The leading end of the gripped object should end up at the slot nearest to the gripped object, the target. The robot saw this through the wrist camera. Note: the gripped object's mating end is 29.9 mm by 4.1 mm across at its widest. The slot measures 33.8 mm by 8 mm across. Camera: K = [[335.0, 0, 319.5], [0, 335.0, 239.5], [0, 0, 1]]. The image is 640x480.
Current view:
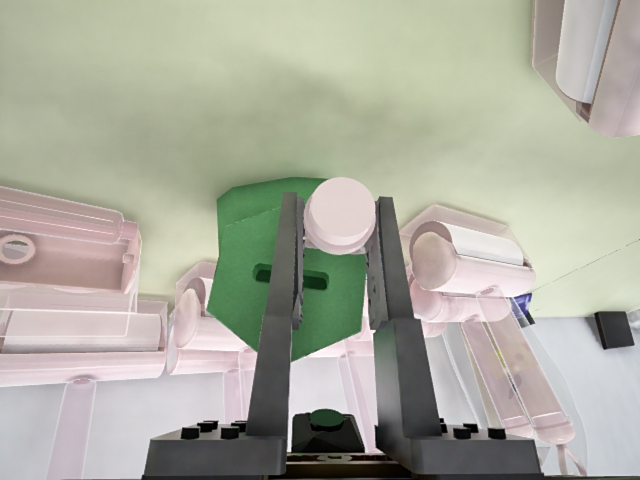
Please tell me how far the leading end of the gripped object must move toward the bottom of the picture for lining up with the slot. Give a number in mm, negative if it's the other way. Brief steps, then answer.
Leading end at [329, 247], slot at [291, 276]
Gap along the axis ≈ 17.1 mm
Pushed straight in, it lands at [325, 258]
Its miss has a component of 18.9 px toward the top of the picture
Scale that way ≈ 2.23 px/mm
Offset = 18.9 / 2.23 = 8.5 mm
Answer: 8.5
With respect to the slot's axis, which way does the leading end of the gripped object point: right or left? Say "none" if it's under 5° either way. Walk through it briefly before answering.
Leading end at [329, 247]
30 mm back along its center line: [338, 218]
If it were straight, that would be at [338, 220]
The difference has a component of 0.8 px right
At about 3.2 px/mm, that's 0.8 / 3.2 = 0.2 mm
Its tail end leans asin(0.2 / 30) = 0° that way
Answer: none
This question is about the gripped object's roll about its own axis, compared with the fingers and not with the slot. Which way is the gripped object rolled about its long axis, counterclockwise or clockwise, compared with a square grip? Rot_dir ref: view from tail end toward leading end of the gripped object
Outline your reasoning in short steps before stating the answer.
Across its leading end, its midline runs from [299, 242] to [359, 252]
Square in the fingers, that would run from [298, 246] to [359, 248]
So it's rolled about 7° clockwise
Answer: Clockwise
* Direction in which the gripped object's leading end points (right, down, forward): [-0.07, 0.32, 0.94]
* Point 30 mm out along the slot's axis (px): [289, 259]
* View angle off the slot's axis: 12°
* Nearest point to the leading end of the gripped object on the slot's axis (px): [290, 267]
